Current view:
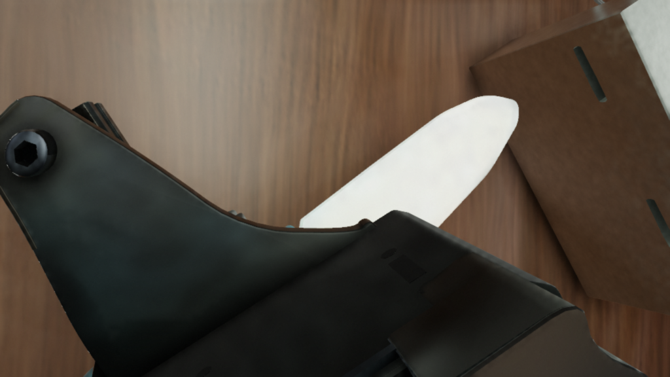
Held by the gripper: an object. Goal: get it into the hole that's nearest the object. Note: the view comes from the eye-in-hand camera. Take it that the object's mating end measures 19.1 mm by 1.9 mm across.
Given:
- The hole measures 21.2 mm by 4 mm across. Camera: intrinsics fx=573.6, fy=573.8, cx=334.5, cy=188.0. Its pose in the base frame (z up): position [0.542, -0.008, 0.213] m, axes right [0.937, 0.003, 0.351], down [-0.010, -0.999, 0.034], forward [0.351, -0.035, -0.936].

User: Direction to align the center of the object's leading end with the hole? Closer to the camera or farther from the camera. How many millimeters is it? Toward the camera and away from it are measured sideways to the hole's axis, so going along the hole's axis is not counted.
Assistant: 5.9 mm farther

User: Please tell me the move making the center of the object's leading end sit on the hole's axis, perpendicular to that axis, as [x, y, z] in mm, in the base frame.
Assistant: [3.7, -6.1, -4.0]

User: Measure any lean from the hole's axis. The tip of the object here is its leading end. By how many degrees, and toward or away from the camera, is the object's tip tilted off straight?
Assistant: 7 degrees, away from the camera.

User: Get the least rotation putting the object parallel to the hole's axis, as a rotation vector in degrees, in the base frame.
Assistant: [4, -6, 0]

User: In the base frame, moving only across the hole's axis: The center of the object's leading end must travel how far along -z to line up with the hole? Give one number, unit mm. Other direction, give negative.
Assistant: 4.0

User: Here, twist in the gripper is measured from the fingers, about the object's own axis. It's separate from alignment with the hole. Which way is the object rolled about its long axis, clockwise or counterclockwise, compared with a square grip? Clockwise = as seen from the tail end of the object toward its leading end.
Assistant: counterclockwise

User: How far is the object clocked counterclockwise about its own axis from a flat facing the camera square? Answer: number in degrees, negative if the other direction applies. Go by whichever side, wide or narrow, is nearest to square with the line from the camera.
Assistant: -13

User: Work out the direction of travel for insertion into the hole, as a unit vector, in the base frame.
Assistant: [0.85, 0.52, 0.00]

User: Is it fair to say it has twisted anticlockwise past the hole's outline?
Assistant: Yes

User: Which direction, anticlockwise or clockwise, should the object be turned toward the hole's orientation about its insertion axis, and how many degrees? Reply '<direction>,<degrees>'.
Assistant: clockwise,3
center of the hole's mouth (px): (590, 74)
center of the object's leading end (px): (516, 104)
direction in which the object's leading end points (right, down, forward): [0.75, -0.53, 0.39]
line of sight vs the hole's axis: 48 deg

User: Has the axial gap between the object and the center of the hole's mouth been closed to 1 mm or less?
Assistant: no
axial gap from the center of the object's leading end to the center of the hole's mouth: 34.0 mm
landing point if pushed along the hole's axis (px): (590, 53)
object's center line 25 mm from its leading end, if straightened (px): (457, 145)
